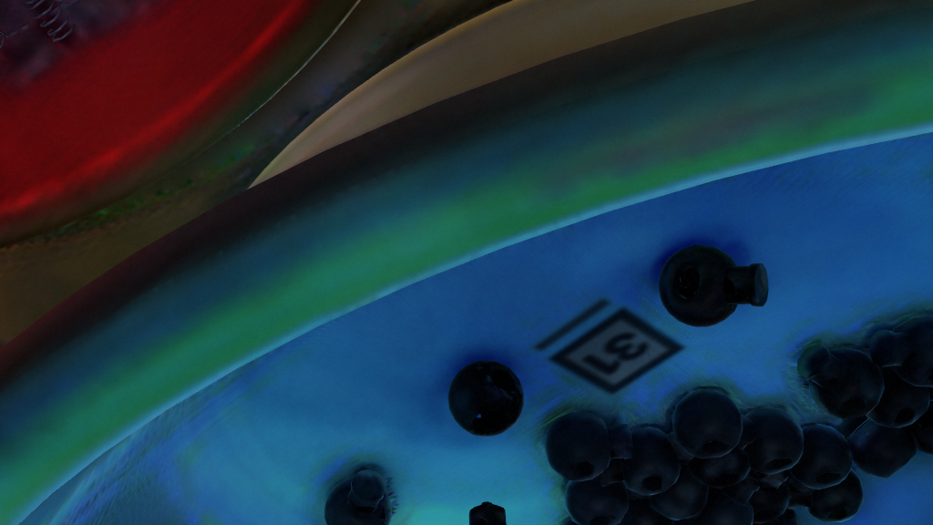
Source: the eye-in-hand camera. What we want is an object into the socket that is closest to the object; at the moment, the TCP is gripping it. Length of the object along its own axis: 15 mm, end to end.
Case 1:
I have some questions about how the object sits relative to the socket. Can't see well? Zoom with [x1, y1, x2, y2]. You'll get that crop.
[390, 355, 560, 525]
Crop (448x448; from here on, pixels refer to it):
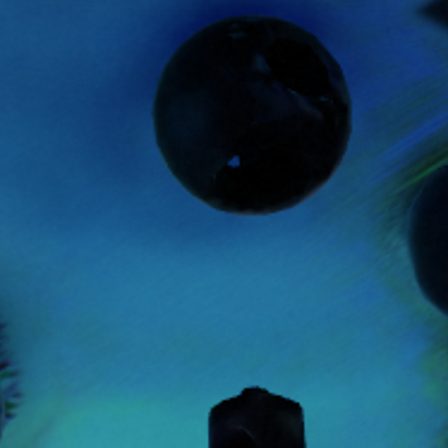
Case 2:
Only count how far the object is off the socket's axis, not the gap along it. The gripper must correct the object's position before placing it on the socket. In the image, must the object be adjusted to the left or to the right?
To the right
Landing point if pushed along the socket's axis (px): (223, 214)
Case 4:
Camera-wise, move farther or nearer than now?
Nearer
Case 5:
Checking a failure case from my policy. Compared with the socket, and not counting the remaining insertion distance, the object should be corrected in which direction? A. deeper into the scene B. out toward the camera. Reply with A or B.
B
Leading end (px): (254, 392)
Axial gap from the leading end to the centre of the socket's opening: 18 mm
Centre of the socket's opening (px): (263, 177)
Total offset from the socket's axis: 6 mm
